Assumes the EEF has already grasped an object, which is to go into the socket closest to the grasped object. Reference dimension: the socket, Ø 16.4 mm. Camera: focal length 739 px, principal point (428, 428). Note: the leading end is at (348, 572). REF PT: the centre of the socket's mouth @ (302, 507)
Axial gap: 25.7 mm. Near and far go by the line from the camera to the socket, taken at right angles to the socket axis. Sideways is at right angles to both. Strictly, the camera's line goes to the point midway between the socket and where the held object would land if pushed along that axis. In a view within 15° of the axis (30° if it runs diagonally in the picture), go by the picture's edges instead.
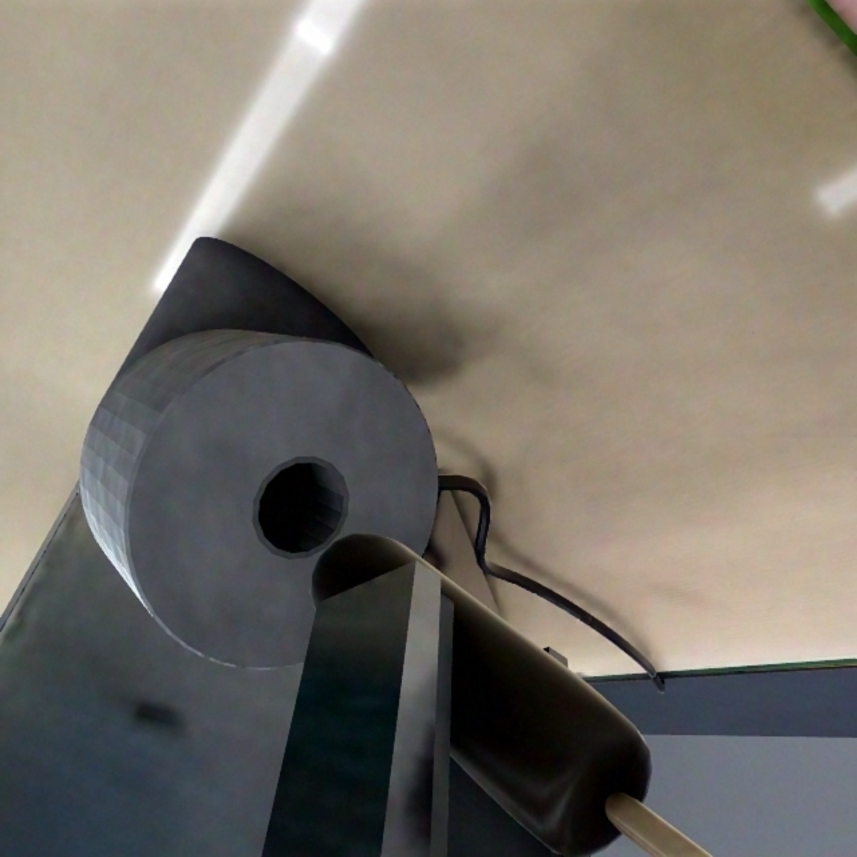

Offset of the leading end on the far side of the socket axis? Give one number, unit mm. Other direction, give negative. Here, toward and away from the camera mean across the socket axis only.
-2
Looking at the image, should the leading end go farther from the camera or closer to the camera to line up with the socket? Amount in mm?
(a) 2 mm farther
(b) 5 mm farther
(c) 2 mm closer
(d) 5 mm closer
a
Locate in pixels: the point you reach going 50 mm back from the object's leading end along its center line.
(584, 778)
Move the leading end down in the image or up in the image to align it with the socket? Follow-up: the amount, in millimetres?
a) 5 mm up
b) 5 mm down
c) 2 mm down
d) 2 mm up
a
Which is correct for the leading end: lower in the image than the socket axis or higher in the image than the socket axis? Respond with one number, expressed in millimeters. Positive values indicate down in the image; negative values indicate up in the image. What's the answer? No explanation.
5
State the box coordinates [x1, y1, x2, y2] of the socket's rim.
[258, 462, 343, 552]
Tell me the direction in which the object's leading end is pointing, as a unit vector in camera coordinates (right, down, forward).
[-0.52, -0.22, 0.83]
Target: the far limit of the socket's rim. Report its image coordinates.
(336, 528)
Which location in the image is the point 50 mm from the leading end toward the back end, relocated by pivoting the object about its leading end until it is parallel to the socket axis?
(608, 738)
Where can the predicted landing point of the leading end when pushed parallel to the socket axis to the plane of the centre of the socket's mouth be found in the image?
(278, 527)
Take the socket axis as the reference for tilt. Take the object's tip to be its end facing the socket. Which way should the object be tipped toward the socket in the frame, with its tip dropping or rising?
dropping
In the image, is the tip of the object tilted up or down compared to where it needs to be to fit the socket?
up
